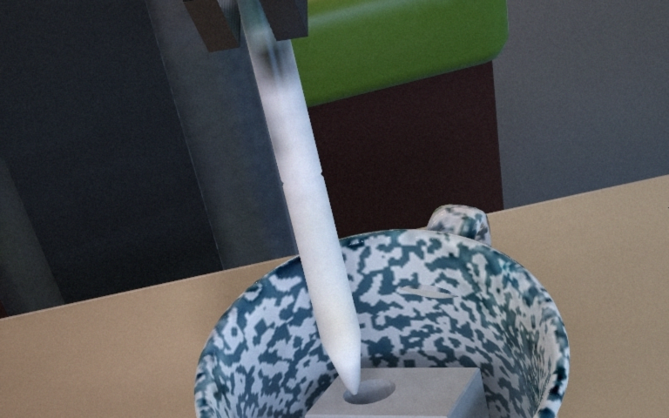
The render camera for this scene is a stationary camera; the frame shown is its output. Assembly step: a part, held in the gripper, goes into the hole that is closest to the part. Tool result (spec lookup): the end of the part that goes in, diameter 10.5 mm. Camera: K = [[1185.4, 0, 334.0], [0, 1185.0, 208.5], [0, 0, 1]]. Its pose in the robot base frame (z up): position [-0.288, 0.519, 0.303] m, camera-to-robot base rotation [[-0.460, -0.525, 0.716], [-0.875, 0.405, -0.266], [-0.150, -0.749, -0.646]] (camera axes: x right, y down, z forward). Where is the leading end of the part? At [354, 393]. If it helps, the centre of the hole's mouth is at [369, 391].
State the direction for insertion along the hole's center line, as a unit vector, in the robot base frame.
[-0.39, 0.12, -0.91]
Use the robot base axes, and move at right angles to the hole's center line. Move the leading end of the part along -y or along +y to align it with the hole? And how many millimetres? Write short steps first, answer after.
Move right ≈ 3.8 mm, along [-0.33, -0.95, 0.01]
Move to the far side ≈ 1.7 mm, along [0.86, -0.30, -0.40]
y: 3.8 × -0.95 + 1.7 × -0.3 = -4.1 mm
Answer: -y, 4.1 mm
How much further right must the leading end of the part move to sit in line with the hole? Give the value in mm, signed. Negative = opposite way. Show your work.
Leading end at [354, 393], hole at [369, 391]
Gap along the axis ≈ 1.1 mm
Pushed straight in, it lands at [355, 397]
Its miss has a component of 14.6 px left
Scale that way ≈ 3.79 px/mm
Offset = 14.6 / 3.79 = 3.9 mm
Answer: 3.9
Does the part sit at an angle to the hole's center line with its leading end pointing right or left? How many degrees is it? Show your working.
Leading end at [354, 393]
50 mm back along its center line: [310, 213]
If it were straight, that would be at [314, 216]
The difference has a component of 3.1 px left
At about 3.96 px/mm, that's 3.1 / 3.96 = 0.8 mm
Its tail end leans asin(0.8 / 50) = 1° that way, so its leading end points right
Answer: right, 1°
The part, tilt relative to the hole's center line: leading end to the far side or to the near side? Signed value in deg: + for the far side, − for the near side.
-4
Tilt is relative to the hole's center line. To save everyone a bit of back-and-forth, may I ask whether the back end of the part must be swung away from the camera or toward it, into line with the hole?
Toward
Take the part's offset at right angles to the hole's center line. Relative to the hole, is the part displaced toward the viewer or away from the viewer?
Toward the viewer
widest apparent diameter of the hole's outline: 54 px
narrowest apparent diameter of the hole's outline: 23 px
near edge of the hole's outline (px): [372, 403]
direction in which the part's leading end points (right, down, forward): [0.23, 0.95, 0.21]
